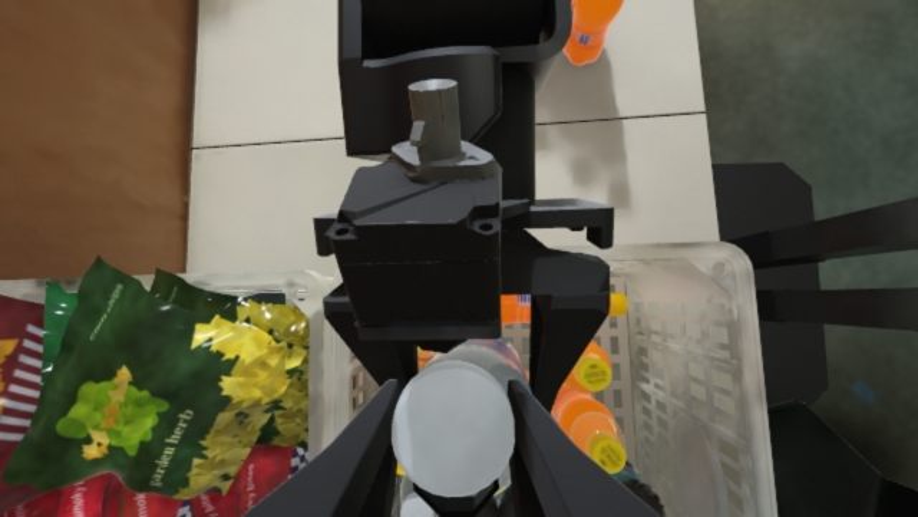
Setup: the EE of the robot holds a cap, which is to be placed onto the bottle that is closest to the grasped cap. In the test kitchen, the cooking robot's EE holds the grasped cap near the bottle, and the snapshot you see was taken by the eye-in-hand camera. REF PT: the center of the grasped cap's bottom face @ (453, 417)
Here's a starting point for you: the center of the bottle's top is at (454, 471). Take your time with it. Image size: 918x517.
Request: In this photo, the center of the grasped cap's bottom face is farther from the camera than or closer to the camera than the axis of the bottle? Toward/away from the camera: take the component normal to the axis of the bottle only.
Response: closer
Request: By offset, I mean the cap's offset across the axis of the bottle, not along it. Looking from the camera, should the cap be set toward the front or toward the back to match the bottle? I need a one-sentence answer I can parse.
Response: It should be set toward the back.
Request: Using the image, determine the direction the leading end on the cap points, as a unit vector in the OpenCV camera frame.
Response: [-0.01, 0.09, 1.00]
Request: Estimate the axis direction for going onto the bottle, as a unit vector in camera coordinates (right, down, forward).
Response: [0.09, 0.10, 0.99]
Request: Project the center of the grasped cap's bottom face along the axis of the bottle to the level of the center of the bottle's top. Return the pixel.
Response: (455, 413)
